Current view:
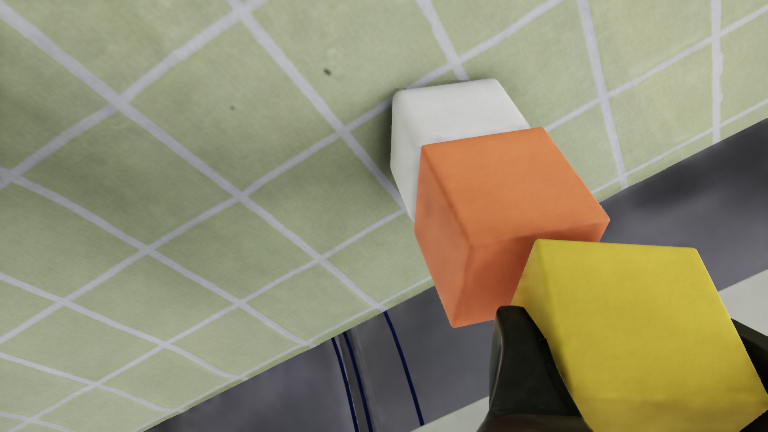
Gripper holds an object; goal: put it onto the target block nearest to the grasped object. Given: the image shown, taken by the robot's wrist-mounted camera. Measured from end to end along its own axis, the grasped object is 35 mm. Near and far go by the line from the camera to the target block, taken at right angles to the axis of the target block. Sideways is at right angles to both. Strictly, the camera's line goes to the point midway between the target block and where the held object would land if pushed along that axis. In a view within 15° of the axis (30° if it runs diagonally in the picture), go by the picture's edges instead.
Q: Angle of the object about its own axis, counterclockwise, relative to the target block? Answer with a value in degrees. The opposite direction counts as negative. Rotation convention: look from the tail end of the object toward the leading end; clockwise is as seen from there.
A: -1.9
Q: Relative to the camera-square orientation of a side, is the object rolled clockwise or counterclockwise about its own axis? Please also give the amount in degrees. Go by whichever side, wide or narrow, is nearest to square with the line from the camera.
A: clockwise, 27.2°
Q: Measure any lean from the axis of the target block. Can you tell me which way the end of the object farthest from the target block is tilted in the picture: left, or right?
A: Left
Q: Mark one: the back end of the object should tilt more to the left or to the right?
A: right
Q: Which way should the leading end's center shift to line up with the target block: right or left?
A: left
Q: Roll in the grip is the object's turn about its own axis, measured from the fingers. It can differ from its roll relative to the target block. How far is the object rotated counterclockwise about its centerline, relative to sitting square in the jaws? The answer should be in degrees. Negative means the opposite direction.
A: -3.1
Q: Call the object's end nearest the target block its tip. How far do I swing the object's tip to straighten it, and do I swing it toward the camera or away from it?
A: 9.9°, toward the camera
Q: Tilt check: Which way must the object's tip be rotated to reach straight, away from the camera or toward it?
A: The tip must be rotated 9.9° toward the camera.
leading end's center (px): (589, 288)
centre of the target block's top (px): (526, 279)
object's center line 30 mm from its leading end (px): (626, 415)
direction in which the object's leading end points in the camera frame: [0.03, -0.72, 0.69]
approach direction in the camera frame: [-0.25, -0.72, 0.65]
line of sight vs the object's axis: 55.7°
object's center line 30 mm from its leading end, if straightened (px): (666, 412)
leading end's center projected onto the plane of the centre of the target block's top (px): (570, 258)
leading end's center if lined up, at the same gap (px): (543, 310)
